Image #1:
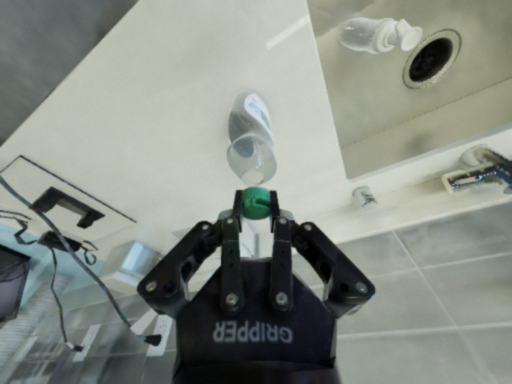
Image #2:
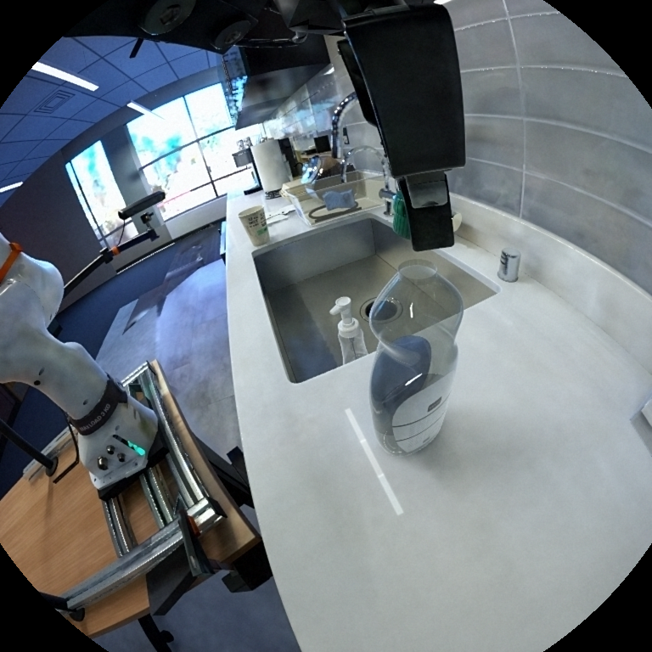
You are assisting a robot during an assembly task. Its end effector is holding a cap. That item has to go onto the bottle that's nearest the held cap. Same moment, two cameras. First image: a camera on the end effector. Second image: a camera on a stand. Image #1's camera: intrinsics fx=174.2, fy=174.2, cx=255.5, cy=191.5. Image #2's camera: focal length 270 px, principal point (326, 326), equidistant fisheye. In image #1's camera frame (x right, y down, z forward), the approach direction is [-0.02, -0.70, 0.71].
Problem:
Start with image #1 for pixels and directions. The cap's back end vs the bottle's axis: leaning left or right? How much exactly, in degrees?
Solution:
1.2 degrees left
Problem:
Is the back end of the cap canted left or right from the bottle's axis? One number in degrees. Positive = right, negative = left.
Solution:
-1.2
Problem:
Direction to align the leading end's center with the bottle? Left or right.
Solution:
Left
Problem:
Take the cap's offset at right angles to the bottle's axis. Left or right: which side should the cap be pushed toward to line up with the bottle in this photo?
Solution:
left
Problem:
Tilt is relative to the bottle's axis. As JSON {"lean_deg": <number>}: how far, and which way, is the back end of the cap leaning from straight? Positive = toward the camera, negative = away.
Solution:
{"lean_deg": -10.6}
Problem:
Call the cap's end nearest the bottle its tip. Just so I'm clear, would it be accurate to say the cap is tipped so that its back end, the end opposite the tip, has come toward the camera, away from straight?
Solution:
No
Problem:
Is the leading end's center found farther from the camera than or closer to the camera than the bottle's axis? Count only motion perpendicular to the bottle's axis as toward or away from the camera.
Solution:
Farther
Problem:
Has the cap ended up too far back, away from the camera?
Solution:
Yes
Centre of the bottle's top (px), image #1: (252, 176)
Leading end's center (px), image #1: (255, 195)
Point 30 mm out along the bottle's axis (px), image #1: (252, 196)
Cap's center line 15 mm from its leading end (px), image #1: (255, 208)
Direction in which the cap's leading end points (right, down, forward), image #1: [0.00, -0.82, 0.57]
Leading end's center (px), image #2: (418, 231)
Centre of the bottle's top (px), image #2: (417, 274)
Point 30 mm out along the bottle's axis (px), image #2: (415, 227)
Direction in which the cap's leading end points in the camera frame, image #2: [0.03, 0.72, 0.69]
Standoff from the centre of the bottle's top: 26 mm
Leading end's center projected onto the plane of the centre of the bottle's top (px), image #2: (420, 271)
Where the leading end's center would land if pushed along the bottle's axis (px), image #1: (255, 178)
